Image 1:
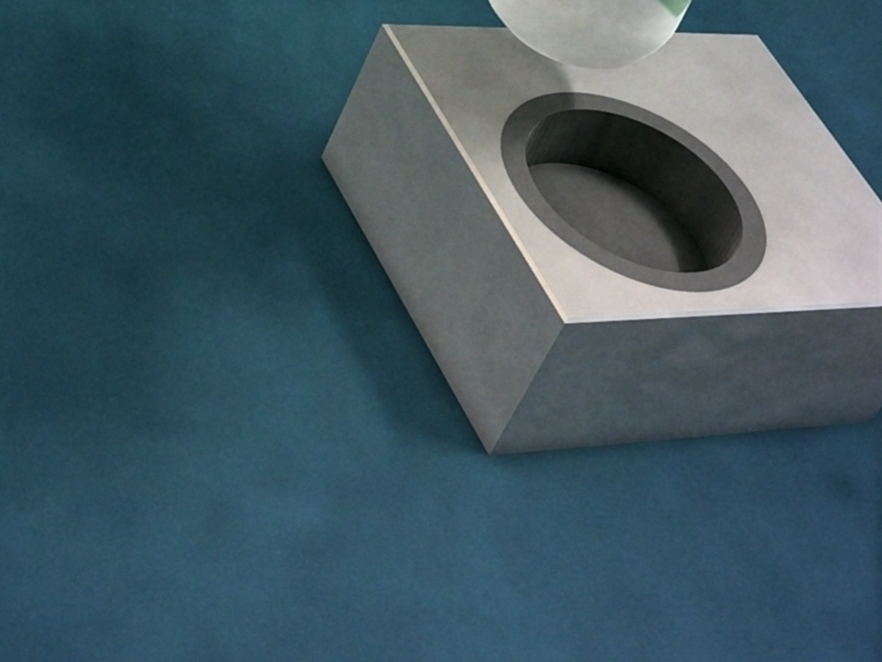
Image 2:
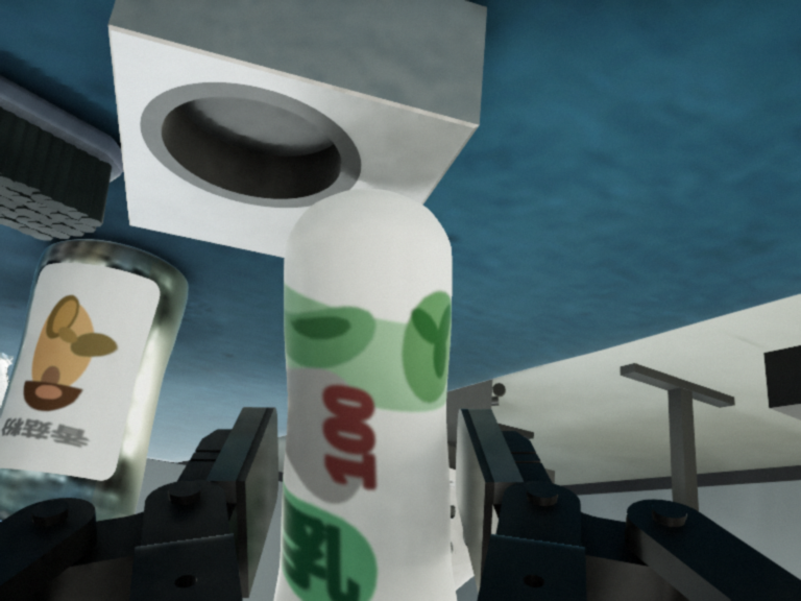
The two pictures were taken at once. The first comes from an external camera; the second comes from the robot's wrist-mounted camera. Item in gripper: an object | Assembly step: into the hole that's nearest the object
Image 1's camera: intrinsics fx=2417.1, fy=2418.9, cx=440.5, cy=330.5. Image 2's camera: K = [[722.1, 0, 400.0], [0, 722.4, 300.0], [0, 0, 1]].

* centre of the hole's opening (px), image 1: [635, 188]
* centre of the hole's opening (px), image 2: [253, 153]
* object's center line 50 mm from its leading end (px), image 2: [367, 433]
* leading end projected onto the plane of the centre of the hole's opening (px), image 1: [527, 85]
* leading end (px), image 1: [551, 39]
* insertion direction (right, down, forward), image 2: [0.10, -0.92, 0.37]
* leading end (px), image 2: [368, 203]
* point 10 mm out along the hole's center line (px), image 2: [245, 191]
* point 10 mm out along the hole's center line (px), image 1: [660, 145]
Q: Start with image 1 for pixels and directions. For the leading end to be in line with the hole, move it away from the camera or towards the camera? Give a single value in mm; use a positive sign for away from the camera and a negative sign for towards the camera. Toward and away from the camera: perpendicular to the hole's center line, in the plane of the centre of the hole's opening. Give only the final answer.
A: -12.6
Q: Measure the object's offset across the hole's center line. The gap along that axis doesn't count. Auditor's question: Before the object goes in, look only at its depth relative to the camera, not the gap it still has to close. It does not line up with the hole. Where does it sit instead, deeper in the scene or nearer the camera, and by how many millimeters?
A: Deeper in the scene, 12.6 mm
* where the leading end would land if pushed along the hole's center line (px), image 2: [374, 162]
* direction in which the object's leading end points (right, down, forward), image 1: [-0.41, 0.79, 0.46]
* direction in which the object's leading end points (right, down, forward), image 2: [0.00, -0.98, 0.21]
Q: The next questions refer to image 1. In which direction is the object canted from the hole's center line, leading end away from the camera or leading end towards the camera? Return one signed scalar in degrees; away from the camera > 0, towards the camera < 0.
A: -11
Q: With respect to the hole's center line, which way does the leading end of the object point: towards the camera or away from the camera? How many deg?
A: towards, 11°
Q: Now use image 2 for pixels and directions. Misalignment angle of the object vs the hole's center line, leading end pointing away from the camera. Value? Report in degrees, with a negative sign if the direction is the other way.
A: -8
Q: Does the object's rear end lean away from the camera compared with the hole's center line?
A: yes
